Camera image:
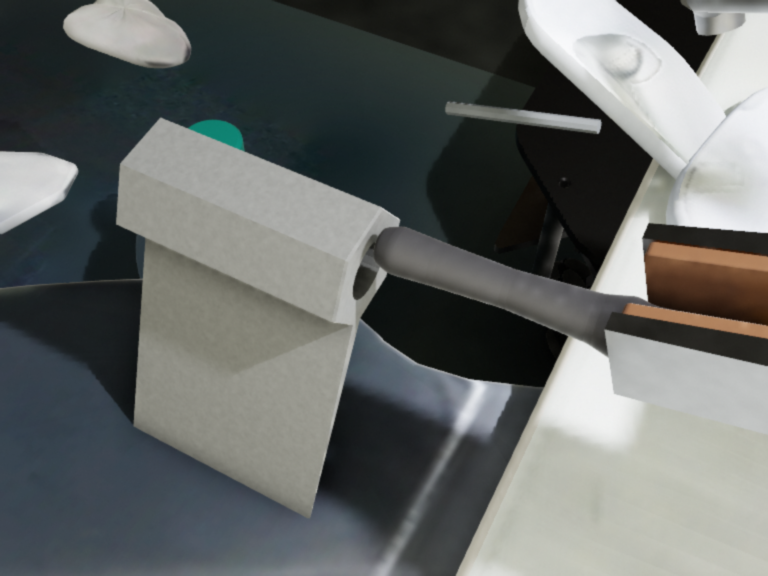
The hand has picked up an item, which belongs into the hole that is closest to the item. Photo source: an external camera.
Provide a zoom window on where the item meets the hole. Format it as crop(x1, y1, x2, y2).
crop(290, 120, 510, 340)
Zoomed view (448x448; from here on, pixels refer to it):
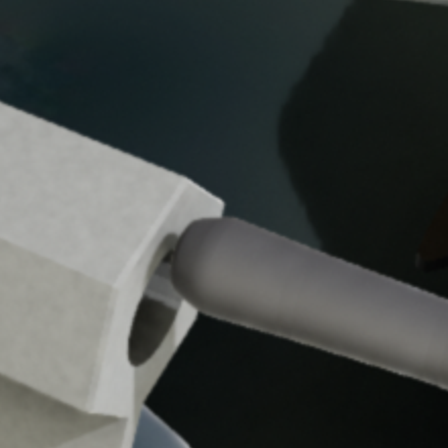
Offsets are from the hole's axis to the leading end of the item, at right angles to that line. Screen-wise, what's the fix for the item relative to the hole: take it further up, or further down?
Take it further down on the screen.
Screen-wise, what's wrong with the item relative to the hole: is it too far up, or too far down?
It's too far up on the screen.
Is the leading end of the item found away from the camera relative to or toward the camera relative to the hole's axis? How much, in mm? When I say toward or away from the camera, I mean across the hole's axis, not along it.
Toward, 7.2 mm
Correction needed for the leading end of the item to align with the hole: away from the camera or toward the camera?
Away
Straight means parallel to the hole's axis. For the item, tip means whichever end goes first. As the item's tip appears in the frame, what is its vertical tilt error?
Tip tilted down
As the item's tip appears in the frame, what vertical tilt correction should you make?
Tip tilted up
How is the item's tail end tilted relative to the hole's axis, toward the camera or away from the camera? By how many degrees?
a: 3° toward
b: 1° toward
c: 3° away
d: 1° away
a
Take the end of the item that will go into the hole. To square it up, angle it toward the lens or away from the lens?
Toward the lens
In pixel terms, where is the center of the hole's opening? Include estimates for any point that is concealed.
[160, 304]
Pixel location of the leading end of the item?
[177, 251]
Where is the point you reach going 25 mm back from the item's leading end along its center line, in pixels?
[429, 338]
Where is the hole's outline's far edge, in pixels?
[178, 311]
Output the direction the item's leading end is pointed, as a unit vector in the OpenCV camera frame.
[-0.89, -0.32, 0.32]
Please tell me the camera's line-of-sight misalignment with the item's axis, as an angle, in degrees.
70°
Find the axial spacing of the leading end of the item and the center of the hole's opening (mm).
1.7 mm
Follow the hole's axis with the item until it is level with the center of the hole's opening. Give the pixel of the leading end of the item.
[161, 244]
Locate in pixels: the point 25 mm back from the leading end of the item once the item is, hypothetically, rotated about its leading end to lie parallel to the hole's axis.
[425, 355]
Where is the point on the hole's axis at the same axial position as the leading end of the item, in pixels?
[175, 311]
